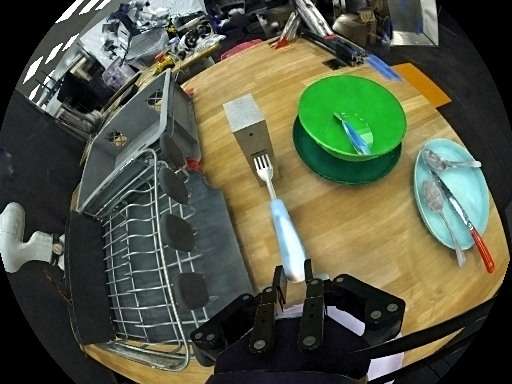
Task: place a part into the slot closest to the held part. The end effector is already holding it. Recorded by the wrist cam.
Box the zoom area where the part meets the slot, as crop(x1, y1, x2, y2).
crop(210, 120, 310, 220)
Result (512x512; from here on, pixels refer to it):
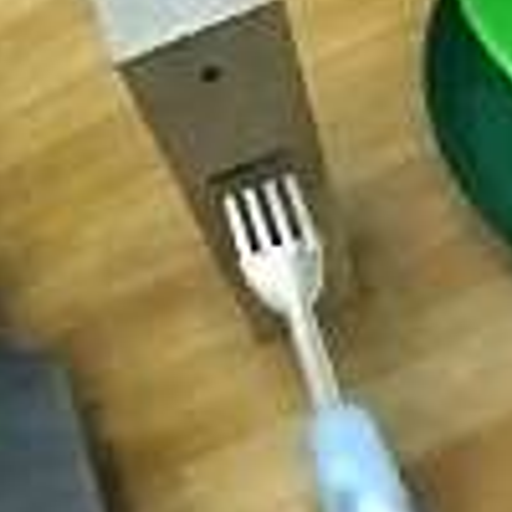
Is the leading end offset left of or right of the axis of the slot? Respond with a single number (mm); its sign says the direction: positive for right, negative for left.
0.7
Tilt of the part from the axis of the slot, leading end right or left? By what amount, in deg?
Right, 4°
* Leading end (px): (258, 185)
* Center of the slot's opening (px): (247, 167)
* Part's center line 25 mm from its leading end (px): (289, 280)
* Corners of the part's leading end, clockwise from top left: (221, 196), (293, 171), (294, 174), (222, 199)
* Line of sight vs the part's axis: 60°
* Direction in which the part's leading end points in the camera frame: [-0.26, -0.90, 0.34]
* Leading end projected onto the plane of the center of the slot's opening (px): (253, 174)
